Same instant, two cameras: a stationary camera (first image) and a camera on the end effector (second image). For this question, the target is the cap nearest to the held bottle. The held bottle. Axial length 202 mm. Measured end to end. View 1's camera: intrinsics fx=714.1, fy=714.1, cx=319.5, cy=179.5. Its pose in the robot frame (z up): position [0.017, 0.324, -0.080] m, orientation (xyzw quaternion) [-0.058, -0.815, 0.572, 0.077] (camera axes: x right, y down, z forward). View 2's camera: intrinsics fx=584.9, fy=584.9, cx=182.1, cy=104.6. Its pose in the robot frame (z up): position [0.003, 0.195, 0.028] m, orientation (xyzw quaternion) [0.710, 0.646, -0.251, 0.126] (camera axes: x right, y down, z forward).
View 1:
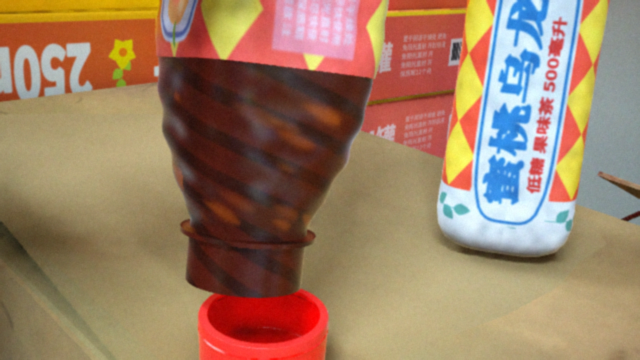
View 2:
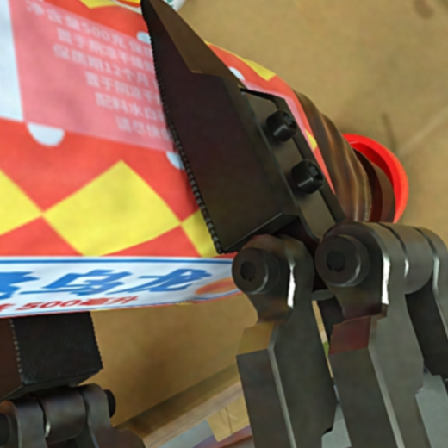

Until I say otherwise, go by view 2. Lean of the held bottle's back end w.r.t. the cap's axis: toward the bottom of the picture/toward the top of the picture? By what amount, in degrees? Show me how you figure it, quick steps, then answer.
Leading end at (348, 204)
50 mm back along its center line: (263, 190)
If it were straight, that would be at (298, 203)
The difference has a component of 11.0 px toward the top of the picture
At about 3.57 px/mm, that's 11.0 / 3.57 = 3.1 mm
Its back end leans asin(3.1 / 50) = 4° that way, so its leading end points toward the bottom of the picture
=> up, 4 degrees
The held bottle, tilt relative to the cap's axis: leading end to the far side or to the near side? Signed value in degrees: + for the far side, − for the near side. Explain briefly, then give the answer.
Leading end at (348, 204)
50 mm back along its center line: (263, 190)
If it were straight, that would be at (298, 203)
The difference has a component of 36.7 px to the far side
At about 3.33 px/mm, that's 36.7 / 3.33 = 11.0 mm
Its back end leans asin(11.0 / 50) = 13° that way, so its leading end points to the near side
=> -13
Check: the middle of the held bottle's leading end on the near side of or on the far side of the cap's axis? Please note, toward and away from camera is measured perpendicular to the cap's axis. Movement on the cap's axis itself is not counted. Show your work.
View 2: leading end at (348, 204), cap at (345, 186)
View 1: leading end at (243, 280), cap at (263, 312)
Let g be the gap along the axis, d the offset away from view 2's camera, and s the offset downward in view 2
s ≈ 6.3 mm
In view 2 it looks -1.4 mm out along the axis: 0.27 g + 0.96 d - 0.05 s = -1.4
In view 1 it looks 9.0 mm out along the axis: 0.86 g + 0.5 d - 0.01 s = 9.0
Solving: g = 13.4 mm, d = -4.9 mm
=> near side
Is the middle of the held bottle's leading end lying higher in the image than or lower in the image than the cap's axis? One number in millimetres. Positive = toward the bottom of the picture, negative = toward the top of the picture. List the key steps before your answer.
Leading end at (348, 204), cap at (345, 186)
Gap along the axis ≈ 13.4 mm
Pushed straight in, it lands at (359, 204)
Its miss has a component of 17.2 px toward the bottom of the picture
Scale that way ≈ 2.72 px/mm
Offset = 17.2 / 2.72 = 6.3 mm
=> +6.3
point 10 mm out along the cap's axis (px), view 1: (265, 283)
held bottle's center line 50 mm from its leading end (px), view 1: (259, 110)
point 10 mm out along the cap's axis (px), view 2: (338, 185)
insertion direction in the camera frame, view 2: [0.52, 0.15, 0.84]
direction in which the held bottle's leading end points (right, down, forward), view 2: [0.69, 0.20, 0.70]
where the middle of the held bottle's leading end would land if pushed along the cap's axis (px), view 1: (242, 320)
